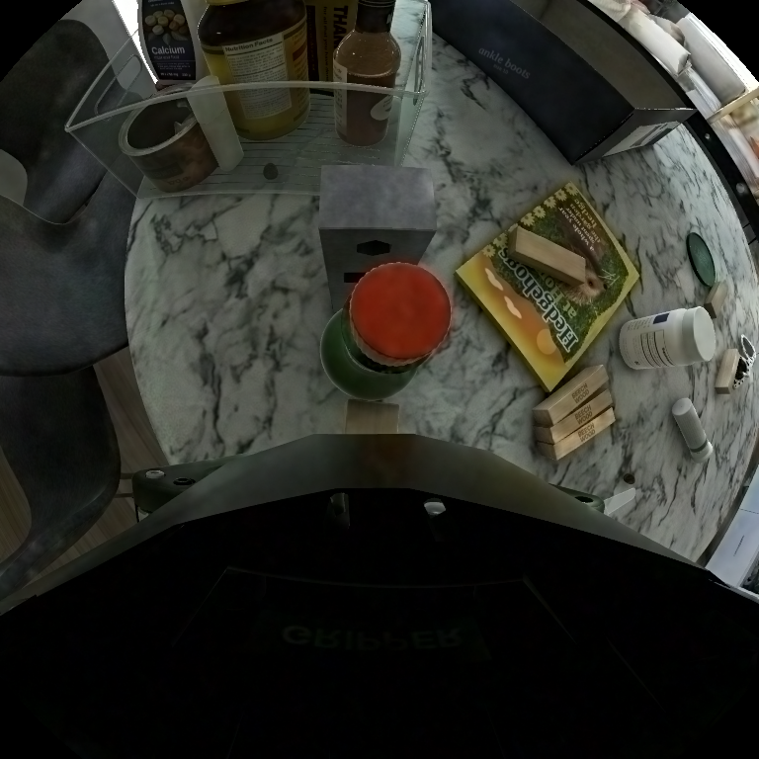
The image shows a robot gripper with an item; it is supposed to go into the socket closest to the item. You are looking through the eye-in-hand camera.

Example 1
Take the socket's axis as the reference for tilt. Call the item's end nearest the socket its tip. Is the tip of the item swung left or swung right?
It's swung right.
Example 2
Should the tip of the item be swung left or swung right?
It should be swung left.
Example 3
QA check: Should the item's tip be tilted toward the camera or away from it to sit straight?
The tip should be tilted 10° toward the camera.
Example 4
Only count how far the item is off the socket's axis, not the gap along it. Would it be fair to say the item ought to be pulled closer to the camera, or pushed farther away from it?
pushed
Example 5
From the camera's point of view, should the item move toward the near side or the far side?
Toward the far side.
